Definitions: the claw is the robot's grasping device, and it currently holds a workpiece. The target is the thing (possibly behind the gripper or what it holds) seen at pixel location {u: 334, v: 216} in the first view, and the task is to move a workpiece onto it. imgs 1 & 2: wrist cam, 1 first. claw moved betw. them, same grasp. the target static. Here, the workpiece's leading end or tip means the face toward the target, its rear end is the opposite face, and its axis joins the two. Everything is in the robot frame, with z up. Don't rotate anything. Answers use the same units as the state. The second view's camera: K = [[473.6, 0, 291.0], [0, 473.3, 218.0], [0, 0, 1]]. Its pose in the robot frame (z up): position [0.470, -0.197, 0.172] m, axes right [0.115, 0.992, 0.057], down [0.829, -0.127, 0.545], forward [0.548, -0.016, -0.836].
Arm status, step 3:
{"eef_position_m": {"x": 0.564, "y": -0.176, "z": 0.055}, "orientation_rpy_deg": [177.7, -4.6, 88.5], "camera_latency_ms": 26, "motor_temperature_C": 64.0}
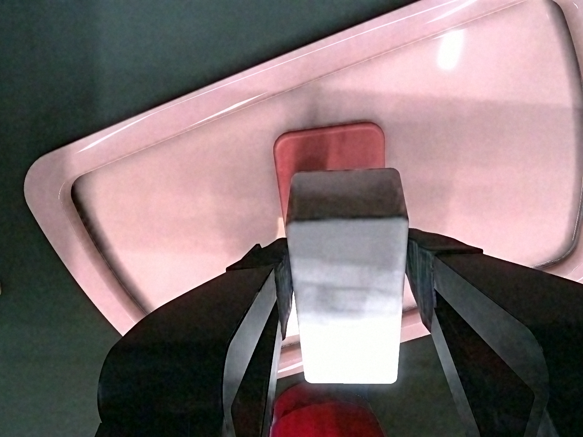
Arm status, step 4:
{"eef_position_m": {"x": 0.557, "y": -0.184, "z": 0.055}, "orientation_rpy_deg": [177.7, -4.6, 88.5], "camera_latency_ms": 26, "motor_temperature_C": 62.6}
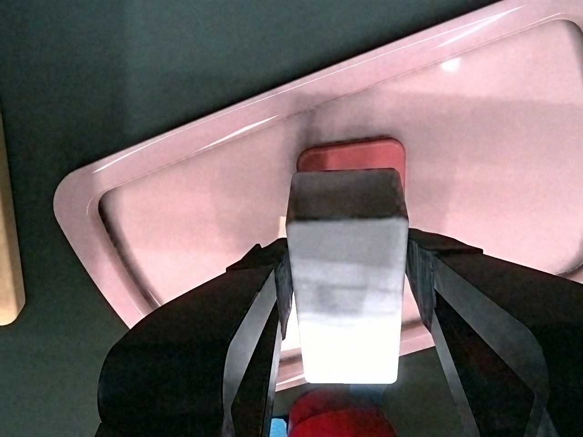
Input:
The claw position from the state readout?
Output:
{"x": 0.557, "y": -0.184, "z": 0.055}
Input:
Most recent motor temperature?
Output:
62.6 C
